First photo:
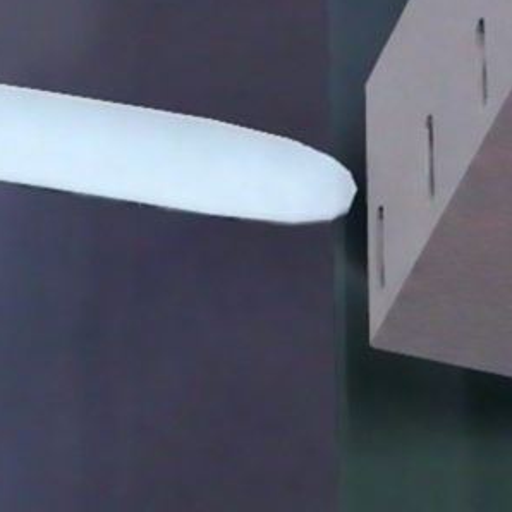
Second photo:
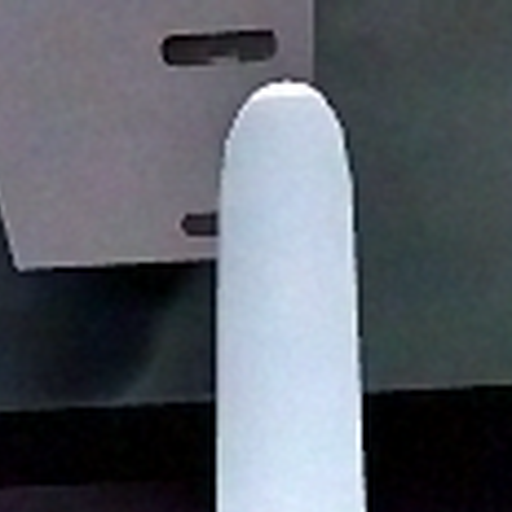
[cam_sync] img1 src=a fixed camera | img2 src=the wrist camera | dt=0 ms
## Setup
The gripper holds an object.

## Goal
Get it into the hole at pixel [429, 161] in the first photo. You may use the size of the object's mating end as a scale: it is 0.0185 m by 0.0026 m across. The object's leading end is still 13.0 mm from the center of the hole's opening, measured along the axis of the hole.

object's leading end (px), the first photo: (354, 193)
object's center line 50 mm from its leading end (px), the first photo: (50, 143)
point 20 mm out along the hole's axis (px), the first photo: (313, 135)
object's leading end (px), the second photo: (283, 91)
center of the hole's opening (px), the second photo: (219, 49)
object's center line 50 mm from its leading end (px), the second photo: (288, 323)
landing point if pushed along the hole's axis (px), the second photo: (282, 45)
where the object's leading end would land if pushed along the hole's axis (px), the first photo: (430, 210)
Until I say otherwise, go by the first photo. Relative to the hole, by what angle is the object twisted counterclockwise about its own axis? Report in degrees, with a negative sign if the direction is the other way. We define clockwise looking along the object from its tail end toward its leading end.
1
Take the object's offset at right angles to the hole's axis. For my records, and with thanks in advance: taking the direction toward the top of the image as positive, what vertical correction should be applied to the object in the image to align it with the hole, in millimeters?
+8 mm
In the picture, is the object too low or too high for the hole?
It's too low in the picture.
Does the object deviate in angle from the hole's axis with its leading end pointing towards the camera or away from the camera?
towards
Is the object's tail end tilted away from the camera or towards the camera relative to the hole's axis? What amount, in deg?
away, 3°
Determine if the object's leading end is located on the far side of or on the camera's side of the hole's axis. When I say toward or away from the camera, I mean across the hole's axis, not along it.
camera's side
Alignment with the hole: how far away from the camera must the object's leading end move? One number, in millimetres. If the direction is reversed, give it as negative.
7
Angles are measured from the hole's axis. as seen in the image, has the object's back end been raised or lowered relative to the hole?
it's been lowered.
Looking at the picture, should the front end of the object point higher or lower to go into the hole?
lower
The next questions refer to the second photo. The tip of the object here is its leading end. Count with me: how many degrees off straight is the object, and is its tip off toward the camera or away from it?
4 degrees, toward the camera.
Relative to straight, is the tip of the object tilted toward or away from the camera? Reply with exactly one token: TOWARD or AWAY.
TOWARD
